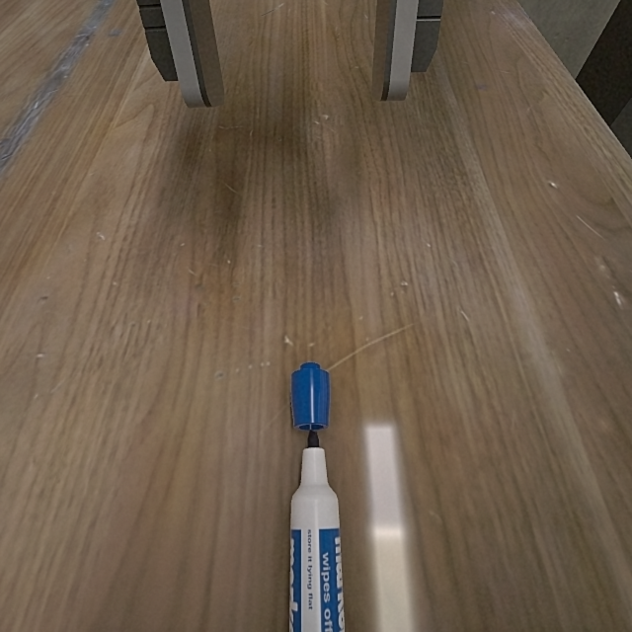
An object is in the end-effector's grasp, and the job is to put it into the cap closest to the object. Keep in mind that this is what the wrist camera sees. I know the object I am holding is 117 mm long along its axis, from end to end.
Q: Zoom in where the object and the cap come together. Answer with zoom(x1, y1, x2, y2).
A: zoom(280, 400, 400, 520)
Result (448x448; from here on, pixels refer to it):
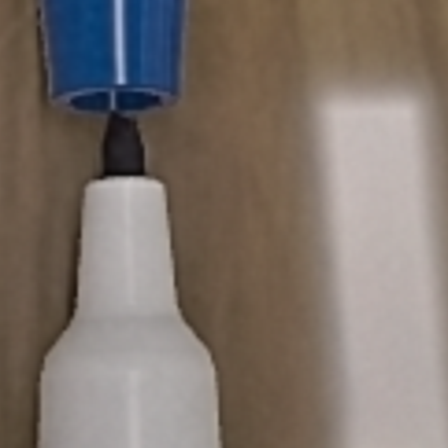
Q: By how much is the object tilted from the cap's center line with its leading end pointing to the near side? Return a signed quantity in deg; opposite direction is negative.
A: 0
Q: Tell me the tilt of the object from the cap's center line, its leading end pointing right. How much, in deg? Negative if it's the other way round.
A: 0
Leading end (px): [118, 105]
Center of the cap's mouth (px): [115, 102]
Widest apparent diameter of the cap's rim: 92 px
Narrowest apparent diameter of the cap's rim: 20 px
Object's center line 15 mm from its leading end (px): [120, 247]
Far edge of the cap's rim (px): [115, 111]
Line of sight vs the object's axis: 78°
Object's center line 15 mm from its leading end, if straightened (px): [120, 247]
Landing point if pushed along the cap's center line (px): [117, 98]
